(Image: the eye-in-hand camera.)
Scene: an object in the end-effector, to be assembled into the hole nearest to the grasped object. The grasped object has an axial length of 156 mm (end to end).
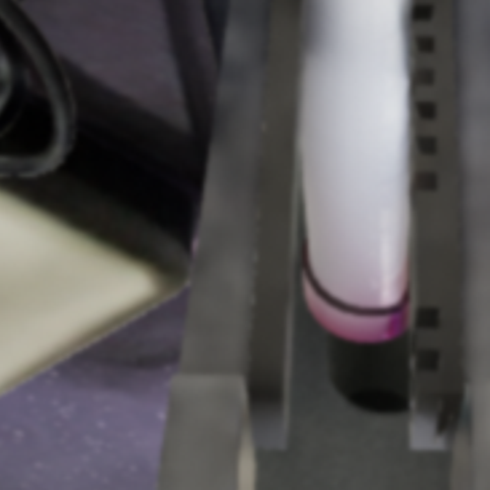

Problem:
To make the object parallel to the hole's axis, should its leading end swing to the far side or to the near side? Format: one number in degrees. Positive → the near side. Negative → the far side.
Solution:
-0.9
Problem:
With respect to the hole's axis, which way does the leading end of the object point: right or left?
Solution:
left
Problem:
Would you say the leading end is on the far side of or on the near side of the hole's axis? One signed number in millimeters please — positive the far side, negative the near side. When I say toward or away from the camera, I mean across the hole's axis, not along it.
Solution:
-1.4
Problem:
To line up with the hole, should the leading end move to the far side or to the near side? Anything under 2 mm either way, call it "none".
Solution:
none
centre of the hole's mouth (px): (378, 363)
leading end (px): (358, 297)
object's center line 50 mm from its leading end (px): (367, 24)
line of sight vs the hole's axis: 32.1 deg
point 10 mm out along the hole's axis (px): (376, 325)
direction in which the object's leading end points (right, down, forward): [0.00, 0.63, 0.77]
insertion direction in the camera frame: [0.06, 0.62, 0.78]
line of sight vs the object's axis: 35.8 deg
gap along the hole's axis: 19.3 mm
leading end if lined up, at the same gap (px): (374, 287)
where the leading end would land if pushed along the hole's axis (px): (363, 372)
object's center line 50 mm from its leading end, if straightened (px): (338, 30)
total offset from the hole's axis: 2.7 mm
